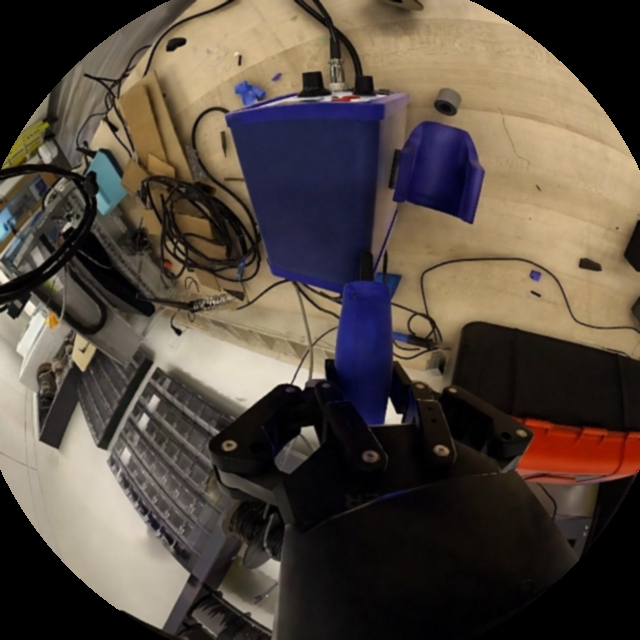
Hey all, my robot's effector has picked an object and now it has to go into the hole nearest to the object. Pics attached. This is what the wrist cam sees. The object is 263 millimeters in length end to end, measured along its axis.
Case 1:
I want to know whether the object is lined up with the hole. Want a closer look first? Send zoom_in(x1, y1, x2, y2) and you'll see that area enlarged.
zoom_in(310, 20, 620, 330)
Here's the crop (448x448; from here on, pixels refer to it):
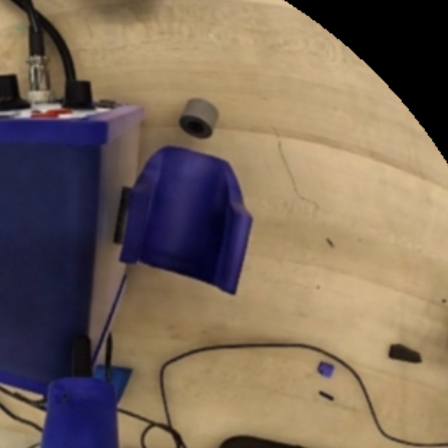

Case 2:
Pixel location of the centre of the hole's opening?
(195, 127)

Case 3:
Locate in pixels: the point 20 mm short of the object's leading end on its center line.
(81, 376)

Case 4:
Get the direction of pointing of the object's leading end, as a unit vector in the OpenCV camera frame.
[0.06, -0.99, 0.08]

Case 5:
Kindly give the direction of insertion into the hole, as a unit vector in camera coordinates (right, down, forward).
[0.41, -0.86, -0.29]

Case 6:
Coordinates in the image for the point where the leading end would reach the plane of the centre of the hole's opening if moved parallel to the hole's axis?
(179, 126)

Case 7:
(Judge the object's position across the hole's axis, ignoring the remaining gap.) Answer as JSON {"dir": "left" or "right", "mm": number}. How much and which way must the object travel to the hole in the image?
{"dir": "right", "mm": 7.6}

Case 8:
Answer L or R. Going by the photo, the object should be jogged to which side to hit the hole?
R

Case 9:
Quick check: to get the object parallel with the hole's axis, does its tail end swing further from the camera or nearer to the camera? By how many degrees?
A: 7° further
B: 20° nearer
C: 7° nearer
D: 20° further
D

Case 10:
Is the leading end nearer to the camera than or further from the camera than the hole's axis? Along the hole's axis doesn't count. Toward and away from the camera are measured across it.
further

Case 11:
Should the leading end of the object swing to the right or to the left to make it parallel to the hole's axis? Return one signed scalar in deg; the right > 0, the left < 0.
+24
